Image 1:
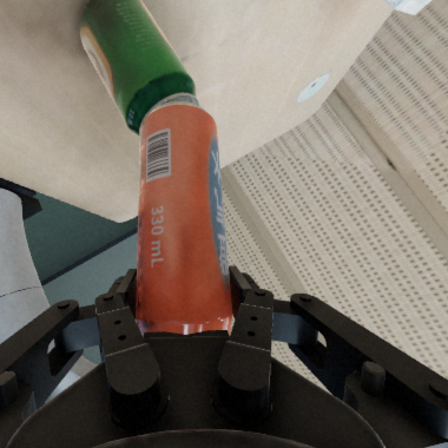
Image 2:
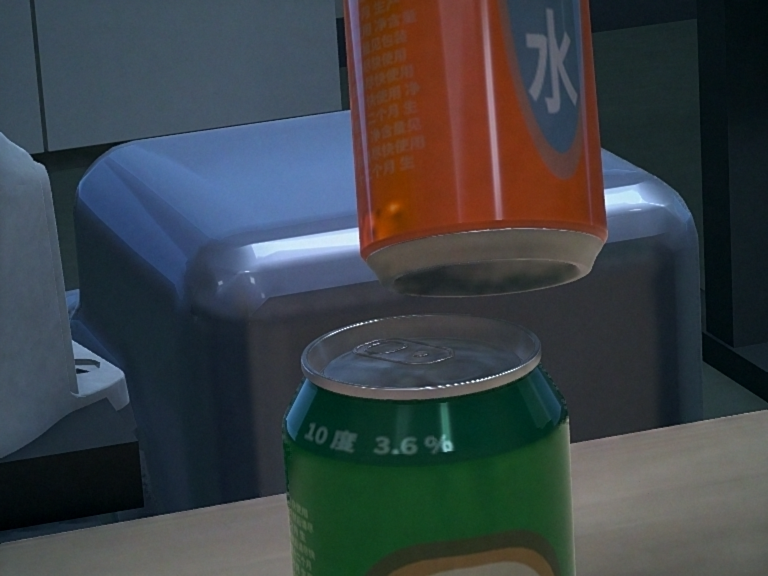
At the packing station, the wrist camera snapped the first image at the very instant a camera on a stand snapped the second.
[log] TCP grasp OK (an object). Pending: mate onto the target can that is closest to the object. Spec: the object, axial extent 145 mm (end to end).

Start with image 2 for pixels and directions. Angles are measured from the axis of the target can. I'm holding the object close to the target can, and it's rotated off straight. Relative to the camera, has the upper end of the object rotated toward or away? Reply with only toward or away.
away
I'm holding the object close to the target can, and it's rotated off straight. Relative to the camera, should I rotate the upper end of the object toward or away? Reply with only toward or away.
toward
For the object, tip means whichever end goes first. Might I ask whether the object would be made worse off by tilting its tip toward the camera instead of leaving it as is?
Yes
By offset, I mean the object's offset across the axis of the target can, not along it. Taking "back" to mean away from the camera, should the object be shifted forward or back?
forward
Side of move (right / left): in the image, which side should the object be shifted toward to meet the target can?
Left
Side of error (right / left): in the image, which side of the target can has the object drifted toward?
Right
